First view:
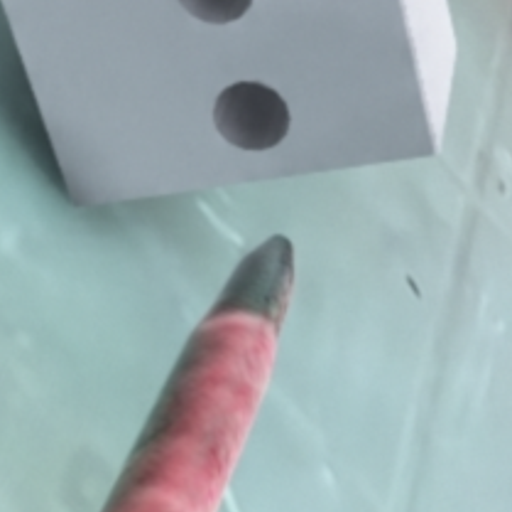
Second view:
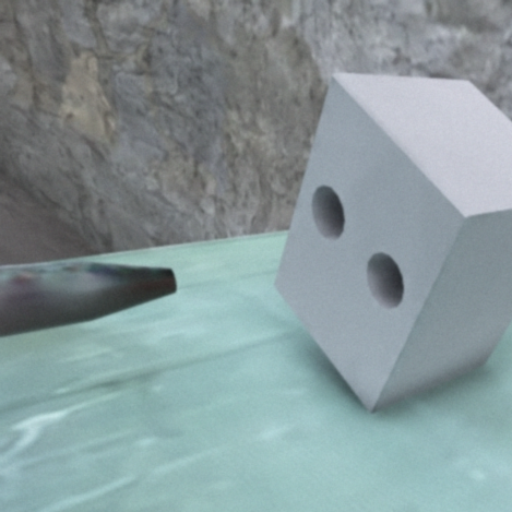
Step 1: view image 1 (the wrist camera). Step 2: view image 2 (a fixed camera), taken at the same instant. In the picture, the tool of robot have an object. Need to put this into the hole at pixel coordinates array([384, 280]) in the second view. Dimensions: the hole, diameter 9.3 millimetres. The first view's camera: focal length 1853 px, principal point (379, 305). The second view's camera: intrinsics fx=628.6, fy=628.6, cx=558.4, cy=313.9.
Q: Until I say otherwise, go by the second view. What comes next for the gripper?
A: Swing the object's tail end 5° toward the bottom of the picture and 5° toward the viewer, pivoting on its leading end. Move the object 6 mm toward the bottom of the picture and 6 mm away from the viewer. Then guide it straight in.
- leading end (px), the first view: (278, 247)
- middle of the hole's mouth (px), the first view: (251, 116)
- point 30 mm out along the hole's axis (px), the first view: (204, 251)
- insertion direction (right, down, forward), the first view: [0.10, -0.55, 0.83]
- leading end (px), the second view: (172, 280)
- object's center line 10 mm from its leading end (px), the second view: (62, 293)
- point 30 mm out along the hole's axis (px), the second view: (186, 329)
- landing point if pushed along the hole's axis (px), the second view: (399, 238)
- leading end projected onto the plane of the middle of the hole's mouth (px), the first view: (320, 101)
